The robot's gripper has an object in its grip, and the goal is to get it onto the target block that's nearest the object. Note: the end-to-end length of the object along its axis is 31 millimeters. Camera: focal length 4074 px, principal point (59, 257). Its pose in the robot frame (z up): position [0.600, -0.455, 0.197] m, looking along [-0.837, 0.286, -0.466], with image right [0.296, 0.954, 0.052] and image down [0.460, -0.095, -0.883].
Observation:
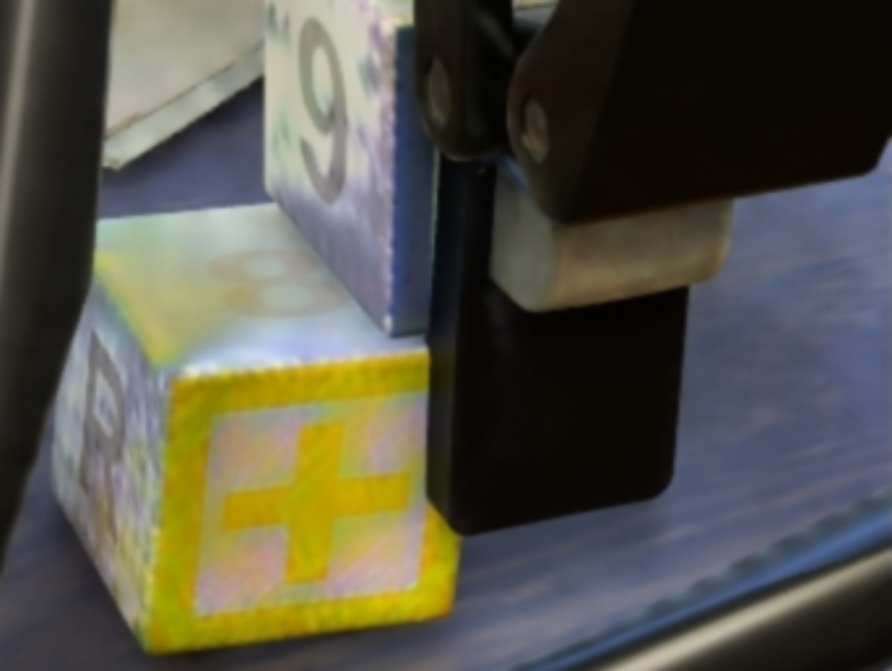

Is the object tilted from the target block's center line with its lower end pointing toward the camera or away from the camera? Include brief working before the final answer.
Lower end at (475, 240)
10 mm back along its center line: (479, 141)
If it were straight, that would be at (486, 139)
The difference has a component of 1.6 px toward the camera
At about 4.93 px/mm, that's 1.6 / 4.93 = 0.3 mm
Its top leans asin(0.3 / 10) = 2° that way, so its lower end points away from the camera
Answer: away

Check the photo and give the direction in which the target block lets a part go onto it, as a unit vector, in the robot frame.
[0.00, 0.00, -1.00]

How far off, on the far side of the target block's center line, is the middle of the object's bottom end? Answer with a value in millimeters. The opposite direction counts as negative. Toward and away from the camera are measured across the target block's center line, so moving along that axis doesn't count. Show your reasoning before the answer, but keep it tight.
Lower end at (475, 240), target block at (273, 278)
Gap along the axis ≈ 1.5 mm
Pushed straight on, it lands at (473, 255)
Its miss has a component of 43.0 px away from the camera
Scale that way ≈ 5.22 px/mm
Offset = 43.0 / 5.22 = 8.2 mm
Answer: 8.2

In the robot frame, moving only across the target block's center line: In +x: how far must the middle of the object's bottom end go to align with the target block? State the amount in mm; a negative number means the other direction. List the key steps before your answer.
Move right ≈ -17.4 mm, along [0.40, 0.91, 0.00]
Move away from the camera ≈ -8.2 mm, along [-0.91, 0.40, 0.00]
x: -17.4 × 0.4 + -8.2 × -0.91 = 0.5 mm
Answer: 0.5

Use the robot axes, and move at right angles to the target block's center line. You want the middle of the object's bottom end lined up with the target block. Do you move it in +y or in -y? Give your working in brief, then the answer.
Move right ≈ -17.4 mm, along [0.40, 0.91, 0.00]
Move away from the camera ≈ -8.2 mm, along [-0.91, 0.40, 0.00]
y: -17.4 × 0.91 + -8.2 × 0.4 = -19.1 mm
Answer: -y

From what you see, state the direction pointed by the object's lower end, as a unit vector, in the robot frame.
[0.00, 0.07, -1.00]

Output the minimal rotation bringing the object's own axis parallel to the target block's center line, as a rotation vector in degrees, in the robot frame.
[-4, 0, 0]

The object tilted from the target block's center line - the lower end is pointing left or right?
right

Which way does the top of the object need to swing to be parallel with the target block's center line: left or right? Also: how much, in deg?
4° right

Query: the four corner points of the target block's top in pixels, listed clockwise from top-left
(64, 218), (368, 188), (493, 342), (169, 377)

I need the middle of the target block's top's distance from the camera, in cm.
35.9 cm
